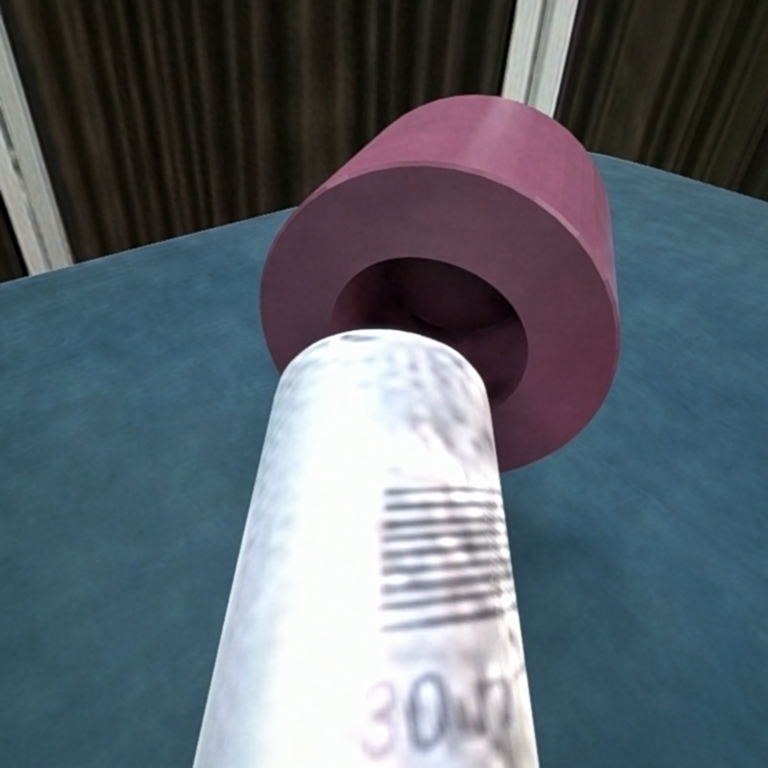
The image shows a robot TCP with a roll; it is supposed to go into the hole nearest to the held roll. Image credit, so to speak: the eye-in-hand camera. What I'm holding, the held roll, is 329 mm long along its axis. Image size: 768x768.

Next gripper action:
Tilt the roll's tail end 17 deg left and 7 deg to the near side, pivoting on its leading end. Shift the roll 4 mm right and 2 mm to the near side. Then push it straight in.
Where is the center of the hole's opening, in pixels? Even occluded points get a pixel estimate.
(425, 348)
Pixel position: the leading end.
(381, 397)
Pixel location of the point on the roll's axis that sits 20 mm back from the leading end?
(377, 501)
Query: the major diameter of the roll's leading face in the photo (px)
203 px
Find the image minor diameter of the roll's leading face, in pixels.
129 px
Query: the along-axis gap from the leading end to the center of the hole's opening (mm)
16 mm
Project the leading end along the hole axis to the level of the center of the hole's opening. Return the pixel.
(405, 347)
